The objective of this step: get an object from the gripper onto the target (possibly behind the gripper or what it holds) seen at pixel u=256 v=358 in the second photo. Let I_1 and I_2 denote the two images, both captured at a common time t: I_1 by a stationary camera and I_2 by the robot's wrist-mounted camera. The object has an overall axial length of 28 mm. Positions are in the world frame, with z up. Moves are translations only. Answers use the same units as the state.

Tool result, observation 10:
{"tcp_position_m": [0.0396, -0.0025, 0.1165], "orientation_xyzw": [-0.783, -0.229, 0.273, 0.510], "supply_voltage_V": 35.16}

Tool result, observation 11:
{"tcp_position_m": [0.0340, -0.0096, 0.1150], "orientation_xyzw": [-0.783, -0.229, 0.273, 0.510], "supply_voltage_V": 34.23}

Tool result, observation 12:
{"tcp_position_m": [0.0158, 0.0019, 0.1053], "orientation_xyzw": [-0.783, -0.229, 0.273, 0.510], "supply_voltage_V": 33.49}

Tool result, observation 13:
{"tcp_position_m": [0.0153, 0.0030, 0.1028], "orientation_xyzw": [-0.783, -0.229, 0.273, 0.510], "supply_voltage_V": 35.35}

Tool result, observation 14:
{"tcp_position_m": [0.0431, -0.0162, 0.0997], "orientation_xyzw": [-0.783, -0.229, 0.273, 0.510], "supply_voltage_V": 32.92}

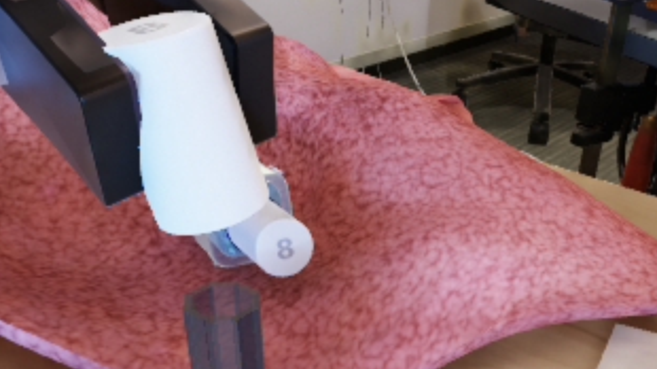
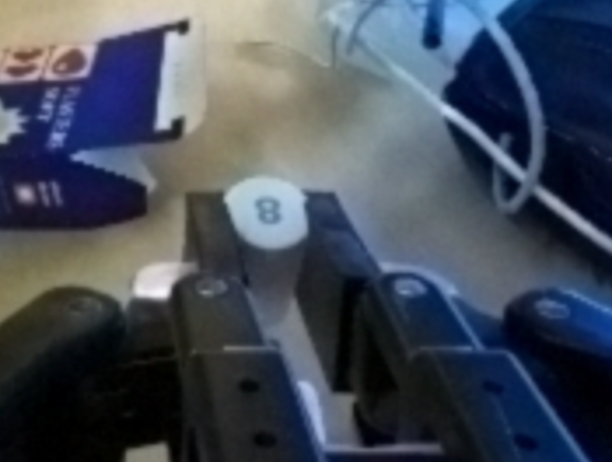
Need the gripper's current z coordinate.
0.0997
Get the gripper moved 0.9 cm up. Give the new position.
[0.0431, -0.0162, 0.1087]
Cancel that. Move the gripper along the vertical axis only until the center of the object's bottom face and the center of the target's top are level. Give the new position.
[0.0431, -0.0162, 0.0808]
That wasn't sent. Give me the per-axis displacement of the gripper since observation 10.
[0.0035, -0.0137, -0.0168]
